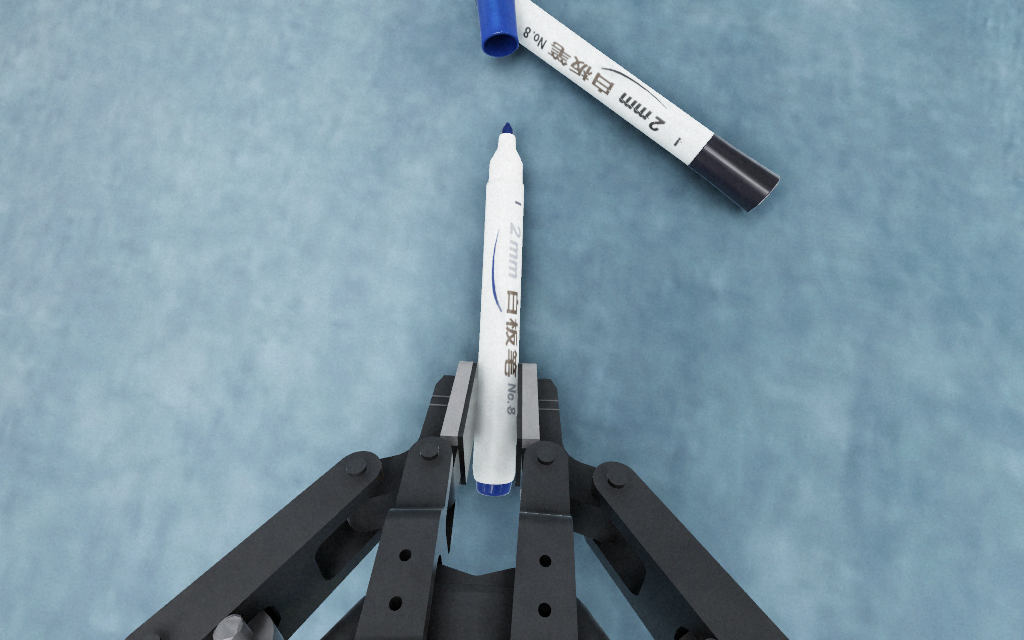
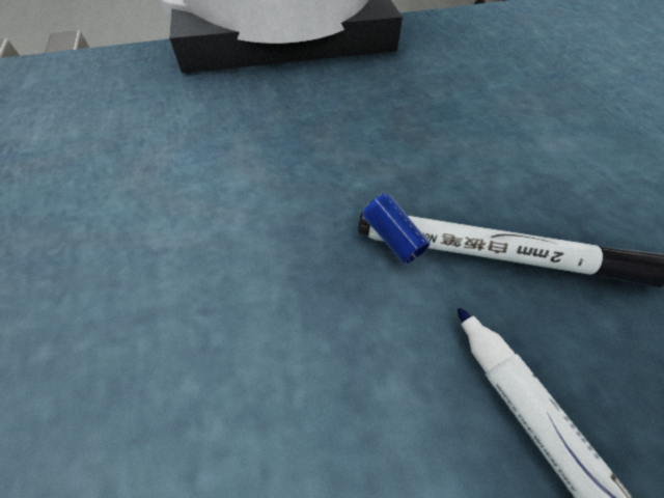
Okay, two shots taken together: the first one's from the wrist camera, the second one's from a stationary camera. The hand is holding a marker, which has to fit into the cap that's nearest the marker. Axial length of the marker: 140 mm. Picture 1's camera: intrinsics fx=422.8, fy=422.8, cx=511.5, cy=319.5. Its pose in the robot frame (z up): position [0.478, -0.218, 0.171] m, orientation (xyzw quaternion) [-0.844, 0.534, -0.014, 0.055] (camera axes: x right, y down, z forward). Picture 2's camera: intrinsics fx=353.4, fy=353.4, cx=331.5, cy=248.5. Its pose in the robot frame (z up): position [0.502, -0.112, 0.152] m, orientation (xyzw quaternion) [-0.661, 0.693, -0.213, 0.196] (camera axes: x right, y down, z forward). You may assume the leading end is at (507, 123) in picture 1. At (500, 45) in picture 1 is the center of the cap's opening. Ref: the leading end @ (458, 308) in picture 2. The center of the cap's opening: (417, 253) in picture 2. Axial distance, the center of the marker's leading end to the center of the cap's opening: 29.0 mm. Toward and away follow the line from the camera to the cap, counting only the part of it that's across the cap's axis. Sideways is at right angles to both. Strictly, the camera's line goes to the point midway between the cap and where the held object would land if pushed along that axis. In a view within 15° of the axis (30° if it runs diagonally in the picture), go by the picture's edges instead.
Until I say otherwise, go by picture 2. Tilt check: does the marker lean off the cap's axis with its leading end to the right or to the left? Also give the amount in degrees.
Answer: right, 3°
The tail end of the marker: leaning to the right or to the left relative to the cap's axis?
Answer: left
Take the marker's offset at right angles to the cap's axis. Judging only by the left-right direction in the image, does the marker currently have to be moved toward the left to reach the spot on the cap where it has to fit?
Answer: No
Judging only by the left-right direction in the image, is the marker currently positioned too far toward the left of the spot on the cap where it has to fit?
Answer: Yes
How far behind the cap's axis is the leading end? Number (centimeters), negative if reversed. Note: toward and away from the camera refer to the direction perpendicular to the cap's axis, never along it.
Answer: 0.26
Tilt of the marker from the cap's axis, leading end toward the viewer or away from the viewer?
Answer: away
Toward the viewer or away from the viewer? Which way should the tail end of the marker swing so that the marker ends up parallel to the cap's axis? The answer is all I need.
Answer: away
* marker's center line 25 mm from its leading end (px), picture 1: (505, 183)
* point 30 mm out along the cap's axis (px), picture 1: (508, 122)
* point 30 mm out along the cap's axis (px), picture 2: (463, 308)
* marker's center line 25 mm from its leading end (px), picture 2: (499, 361)
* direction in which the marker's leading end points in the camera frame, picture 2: [-0.44, -0.74, 0.51]
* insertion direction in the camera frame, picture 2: [-0.56, -0.75, 0.36]
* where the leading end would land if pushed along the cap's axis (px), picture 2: (414, 257)
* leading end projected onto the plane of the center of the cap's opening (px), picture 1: (500, 50)
